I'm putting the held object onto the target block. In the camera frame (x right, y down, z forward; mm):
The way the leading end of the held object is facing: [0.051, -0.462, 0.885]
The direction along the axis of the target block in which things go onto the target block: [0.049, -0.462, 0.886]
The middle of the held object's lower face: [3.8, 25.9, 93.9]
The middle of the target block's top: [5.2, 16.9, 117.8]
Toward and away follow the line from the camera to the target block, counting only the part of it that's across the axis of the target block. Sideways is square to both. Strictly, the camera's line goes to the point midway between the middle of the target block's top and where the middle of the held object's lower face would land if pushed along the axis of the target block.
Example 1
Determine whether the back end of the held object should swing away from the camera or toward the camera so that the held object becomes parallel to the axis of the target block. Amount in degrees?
0°
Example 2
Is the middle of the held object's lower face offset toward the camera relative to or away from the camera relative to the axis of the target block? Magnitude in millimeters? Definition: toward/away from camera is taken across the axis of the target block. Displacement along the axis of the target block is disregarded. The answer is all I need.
toward, 3.0 mm
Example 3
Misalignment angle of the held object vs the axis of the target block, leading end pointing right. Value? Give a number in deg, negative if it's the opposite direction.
0
